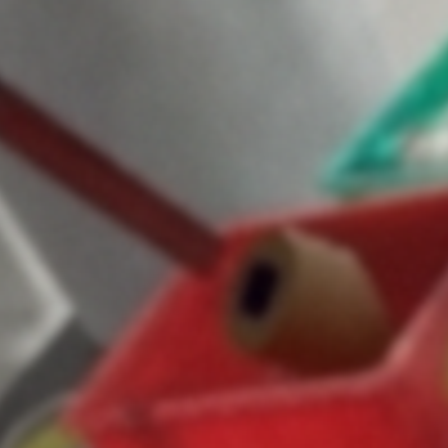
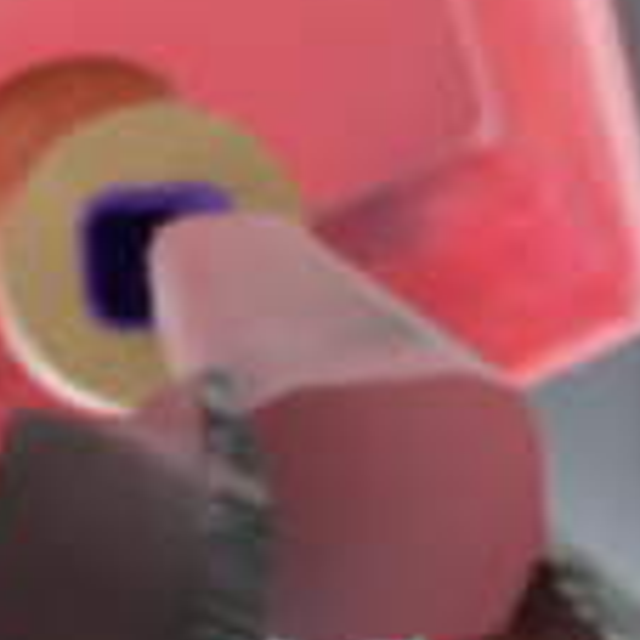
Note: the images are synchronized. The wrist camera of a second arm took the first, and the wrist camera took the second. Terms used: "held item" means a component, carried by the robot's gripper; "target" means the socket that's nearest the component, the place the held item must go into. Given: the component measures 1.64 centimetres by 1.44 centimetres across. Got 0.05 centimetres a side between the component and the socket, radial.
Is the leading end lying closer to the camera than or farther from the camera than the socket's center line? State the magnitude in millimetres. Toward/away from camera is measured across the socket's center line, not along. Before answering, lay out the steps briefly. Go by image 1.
Leading end at (206,253), socket at (258,290)
Gap along the axis ≈ 19.9 mm
Pushed straight in, it lands at (257,274)
Its miss has a component of 6.4 px farther from the camera
Scale that way ≈ 1.7 px/mm
Offset = 6.4 / 1.7 = 3.8 mm
Final answer: Farther, 3.8 mm

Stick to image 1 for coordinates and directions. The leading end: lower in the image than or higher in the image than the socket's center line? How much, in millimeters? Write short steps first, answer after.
Leading end at (206,253), socket at (258,290)
Gap along the axis ≈ 19.9 mm
Pushed straight in, it lands at (257,274)
Its miss has a component of 14.1 px up in the image
Scale that way ≈ 3.5 px/mm
Offset = 14.1 / 3.5 = 4.0 mm
Final answer: Higher, 4.0 mm

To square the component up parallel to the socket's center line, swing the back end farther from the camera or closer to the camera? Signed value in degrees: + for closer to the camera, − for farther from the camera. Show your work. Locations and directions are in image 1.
If it were straight, the component would be seen about 60° from end-on
It's seen about 52° from end-on
Its back end leans 60 - 52 = 8° closer to the camera, so its leading end points farther from the camera
Final answer: -8

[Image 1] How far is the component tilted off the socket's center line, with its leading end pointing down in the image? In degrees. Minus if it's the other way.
9

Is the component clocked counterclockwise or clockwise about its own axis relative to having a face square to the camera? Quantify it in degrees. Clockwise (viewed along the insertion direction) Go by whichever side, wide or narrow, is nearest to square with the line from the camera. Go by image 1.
Hard to tell from this view: somewhere between 19° clockwise and 17° counterclockwise. A closer look or another angle would help.

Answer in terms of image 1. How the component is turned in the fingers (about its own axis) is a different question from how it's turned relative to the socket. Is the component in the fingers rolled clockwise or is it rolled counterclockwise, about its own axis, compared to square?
Counterclockwise

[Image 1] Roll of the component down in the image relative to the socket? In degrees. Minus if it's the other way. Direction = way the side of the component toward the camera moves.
-1
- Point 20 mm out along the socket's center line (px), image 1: (206,269)
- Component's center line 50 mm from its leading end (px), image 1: (93,176)
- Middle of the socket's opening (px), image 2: (159,256)
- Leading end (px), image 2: (224,277)
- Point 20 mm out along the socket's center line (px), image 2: (188,244)
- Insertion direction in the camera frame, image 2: [-0.27, 0.11, 0.96]
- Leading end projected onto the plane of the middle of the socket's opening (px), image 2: (193,287)

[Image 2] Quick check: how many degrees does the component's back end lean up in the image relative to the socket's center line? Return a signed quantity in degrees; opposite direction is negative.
-10
